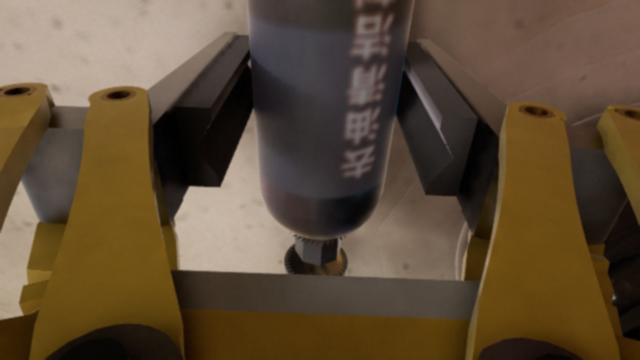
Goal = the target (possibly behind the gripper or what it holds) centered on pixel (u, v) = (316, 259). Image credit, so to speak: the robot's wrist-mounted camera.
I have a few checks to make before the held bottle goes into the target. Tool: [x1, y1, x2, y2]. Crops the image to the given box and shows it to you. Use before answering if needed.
[220, 90, 420, 290]
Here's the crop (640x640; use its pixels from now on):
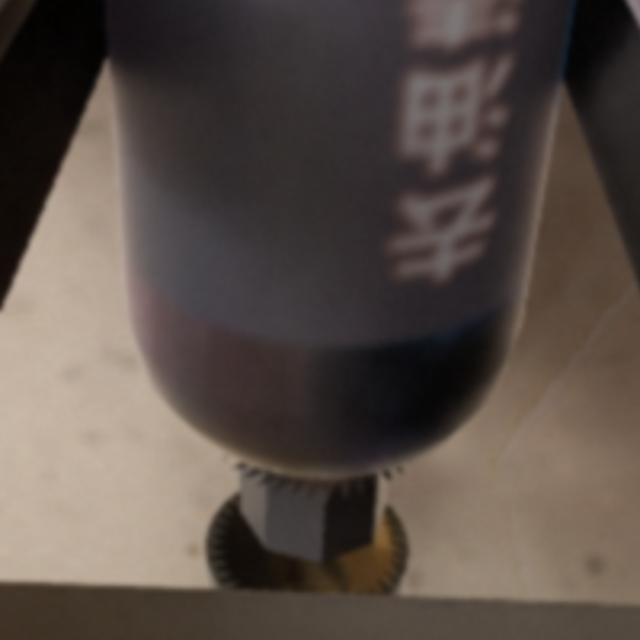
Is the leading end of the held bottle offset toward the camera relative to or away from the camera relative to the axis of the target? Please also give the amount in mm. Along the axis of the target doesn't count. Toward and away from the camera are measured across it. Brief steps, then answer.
Leading end at [313, 507], target at [307, 543]
Gap along the axis ≈ 7.3 mm
Pushed straight in, it lands at [312, 542]
Its miss has a component of 0.9 px away from the camera
Scale that way ≈ 5.17 px/mm
Offset = 0.9 / 5.17 = 0.2 mm
Answer: 0.2 mm away
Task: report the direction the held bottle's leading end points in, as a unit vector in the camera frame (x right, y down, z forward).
[-0.04, 0.82, 0.58]
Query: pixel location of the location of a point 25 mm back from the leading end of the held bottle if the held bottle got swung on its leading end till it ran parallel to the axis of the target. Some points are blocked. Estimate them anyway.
[320, 373]
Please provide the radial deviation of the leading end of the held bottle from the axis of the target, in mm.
0.7
